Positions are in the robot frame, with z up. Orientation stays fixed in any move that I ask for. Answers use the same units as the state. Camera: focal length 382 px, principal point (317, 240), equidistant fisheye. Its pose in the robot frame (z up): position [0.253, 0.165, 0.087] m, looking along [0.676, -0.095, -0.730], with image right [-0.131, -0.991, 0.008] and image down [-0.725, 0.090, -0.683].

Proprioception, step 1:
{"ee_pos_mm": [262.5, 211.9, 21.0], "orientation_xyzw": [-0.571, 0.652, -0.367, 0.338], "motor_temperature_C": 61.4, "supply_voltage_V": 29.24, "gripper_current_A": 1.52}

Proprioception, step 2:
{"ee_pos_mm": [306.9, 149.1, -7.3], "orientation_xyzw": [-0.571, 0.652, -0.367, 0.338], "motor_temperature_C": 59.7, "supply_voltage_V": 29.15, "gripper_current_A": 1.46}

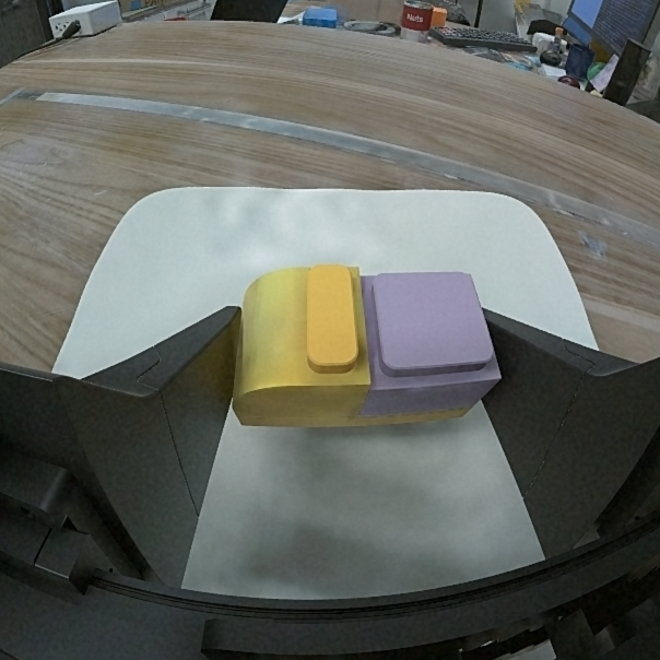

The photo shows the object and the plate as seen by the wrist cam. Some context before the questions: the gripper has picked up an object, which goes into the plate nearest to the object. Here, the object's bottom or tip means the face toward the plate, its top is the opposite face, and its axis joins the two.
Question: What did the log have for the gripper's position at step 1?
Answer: [262.5, 211.9, 21.0]
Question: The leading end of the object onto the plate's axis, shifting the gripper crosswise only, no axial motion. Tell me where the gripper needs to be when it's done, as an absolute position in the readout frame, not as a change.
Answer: [299.8, 153.6, -7.3]
